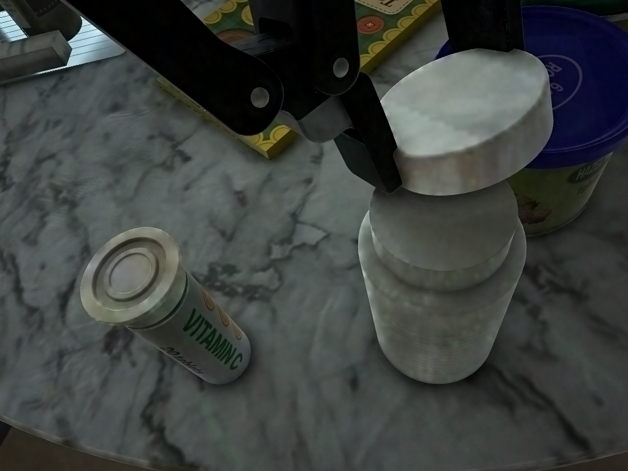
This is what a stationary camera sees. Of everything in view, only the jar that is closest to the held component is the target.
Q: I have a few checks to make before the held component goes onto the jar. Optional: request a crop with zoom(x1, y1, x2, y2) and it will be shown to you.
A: zoom(238, 0, 628, 390)
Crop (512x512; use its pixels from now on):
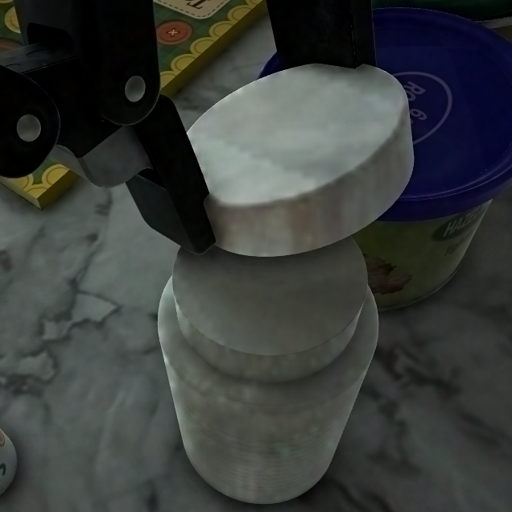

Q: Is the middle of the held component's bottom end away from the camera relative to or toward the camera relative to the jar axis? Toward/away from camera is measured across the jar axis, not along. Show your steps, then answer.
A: Leading end at x=294, y=179, jar at x=266, y=272
Gap along the axis ≈ 7.5 mm
Pushed straight on, it lands at x=292, y=202
Its miss has a component of 70.7 px away from the camera
Scale that way ≈ 3.53 px/mm
Offset = 70.7 / 3.53 = 20.0 mm
Answer: away

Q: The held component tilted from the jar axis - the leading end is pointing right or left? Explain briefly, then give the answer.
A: Leading end at x=294, y=179
10 mm back along its center line: x=284, y=142
If it were straight, that would be at x=298, y=145
The difference has a component of 13.7 px left
At about 5.02 px/mm, that's 13.7 / 5.02 = 2.7 mm
Its tail end leans asin(2.7 / 10) = 16° that way, so its leading end points right
Answer: right

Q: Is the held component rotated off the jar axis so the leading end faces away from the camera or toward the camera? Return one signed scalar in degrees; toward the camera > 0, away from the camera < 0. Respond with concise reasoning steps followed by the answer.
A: Leading end at x=294, y=179
10 mm back along its center line: x=284, y=142
If it were straight, that would be at x=298, y=145
The difference has a component of 4.4 px away from the camera
At about 3.42 px/mm, that's 4.4 / 3.42 = 1.3 mm
Its tail end leans asin(1.3 / 10) = 7° that way, so its leading end points toward the camera
Answer: 7
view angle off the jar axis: 35°
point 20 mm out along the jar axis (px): x=270, y=210
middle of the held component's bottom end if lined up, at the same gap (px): x=267, y=250
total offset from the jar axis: 20.5 mm
